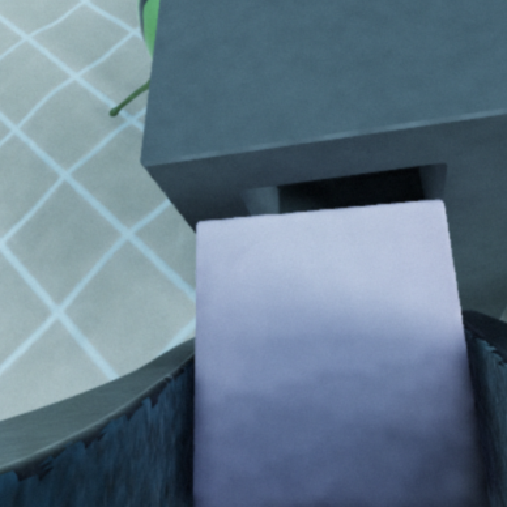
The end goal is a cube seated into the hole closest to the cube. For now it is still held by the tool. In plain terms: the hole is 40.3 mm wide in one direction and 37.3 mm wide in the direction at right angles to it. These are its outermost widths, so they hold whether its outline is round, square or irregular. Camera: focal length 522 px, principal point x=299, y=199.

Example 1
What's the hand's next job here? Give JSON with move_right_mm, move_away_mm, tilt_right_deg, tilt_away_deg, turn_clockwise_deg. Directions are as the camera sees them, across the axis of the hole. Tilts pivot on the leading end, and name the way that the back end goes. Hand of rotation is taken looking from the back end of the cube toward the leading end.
{"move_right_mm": 4.7, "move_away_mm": 15.0, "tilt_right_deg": 1, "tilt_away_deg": -10, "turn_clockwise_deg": -2}

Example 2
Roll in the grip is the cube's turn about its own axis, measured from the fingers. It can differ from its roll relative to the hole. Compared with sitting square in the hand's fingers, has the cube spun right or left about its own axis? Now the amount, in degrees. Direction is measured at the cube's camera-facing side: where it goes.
left, 1°

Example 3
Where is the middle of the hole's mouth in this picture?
x=350, y=227

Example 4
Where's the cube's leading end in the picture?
x=326, y=239

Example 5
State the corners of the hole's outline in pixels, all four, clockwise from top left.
x=237, y=190, x=448, y=162, x=435, y=255, x=282, y=273

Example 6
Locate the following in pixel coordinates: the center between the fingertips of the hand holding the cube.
x=339, y=358

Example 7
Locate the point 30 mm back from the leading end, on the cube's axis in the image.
x=339, y=424

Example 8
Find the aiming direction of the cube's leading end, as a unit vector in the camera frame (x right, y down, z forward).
[-0.05, -0.94, 0.34]

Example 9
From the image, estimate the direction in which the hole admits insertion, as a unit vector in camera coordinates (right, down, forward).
[-0.05, -0.86, 0.51]

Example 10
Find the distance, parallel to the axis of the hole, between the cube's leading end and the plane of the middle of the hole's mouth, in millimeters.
9.5 mm

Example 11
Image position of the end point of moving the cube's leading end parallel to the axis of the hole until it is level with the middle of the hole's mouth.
x=322, y=193
